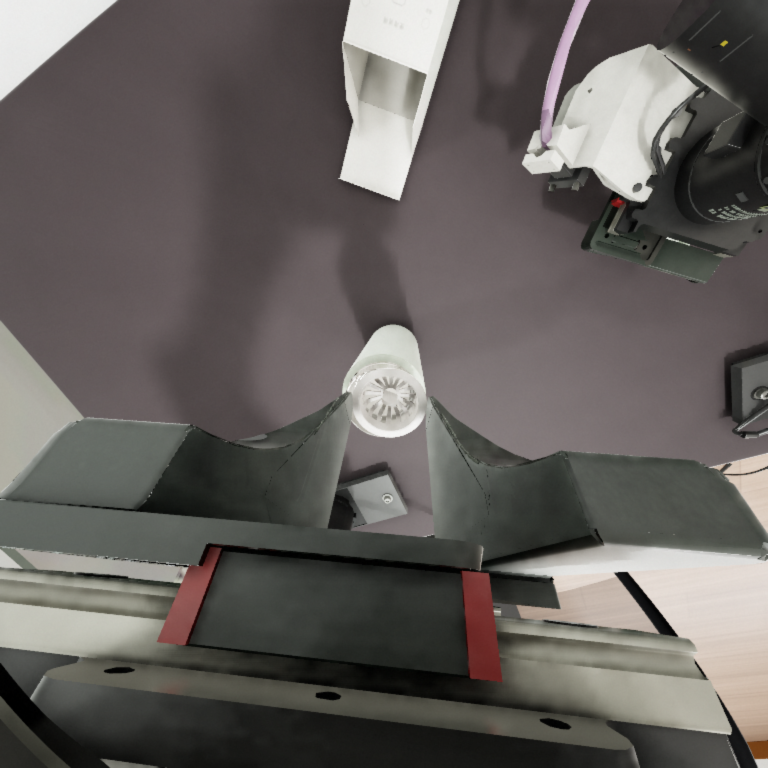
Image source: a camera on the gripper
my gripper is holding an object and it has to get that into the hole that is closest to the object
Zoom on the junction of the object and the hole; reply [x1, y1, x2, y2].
[320, 320, 490, 490]
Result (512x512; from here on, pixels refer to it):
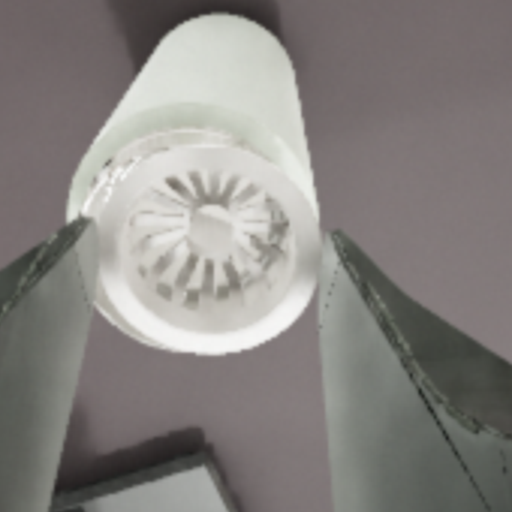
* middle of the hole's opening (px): (185, 253)
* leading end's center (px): (212, 220)
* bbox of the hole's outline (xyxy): [79, 151, 293, 348]
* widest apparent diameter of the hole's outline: 216 px
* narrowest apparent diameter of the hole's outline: 195 px
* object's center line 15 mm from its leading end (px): (208, 250)
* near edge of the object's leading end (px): (225, 149)
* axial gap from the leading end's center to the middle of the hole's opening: 9 mm
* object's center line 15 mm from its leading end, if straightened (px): (208, 250)
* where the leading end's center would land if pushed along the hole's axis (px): (214, 204)
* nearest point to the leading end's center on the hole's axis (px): (181, 272)
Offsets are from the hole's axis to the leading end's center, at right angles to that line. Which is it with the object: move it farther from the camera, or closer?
Move it farther from the camera, 13 mm.
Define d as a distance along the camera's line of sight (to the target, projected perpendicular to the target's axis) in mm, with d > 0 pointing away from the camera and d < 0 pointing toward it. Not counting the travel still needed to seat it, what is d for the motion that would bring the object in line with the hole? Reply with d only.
13
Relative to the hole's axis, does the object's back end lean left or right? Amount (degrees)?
0°
